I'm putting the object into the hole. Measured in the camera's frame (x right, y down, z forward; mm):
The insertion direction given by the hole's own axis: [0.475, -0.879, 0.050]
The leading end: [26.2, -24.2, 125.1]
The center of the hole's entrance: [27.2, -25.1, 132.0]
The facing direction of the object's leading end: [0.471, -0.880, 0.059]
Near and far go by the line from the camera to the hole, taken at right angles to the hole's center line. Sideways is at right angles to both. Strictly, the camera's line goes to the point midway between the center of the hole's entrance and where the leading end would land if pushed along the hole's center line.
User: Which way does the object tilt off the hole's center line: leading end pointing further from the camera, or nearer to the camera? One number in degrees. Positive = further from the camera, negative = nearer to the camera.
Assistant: 0
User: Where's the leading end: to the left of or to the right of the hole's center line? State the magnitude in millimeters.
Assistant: 0.1 mm right
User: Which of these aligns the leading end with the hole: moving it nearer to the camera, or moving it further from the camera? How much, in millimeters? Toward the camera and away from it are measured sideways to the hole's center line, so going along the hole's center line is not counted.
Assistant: 6.8 mm further
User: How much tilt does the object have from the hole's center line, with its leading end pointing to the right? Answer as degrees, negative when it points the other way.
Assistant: 0
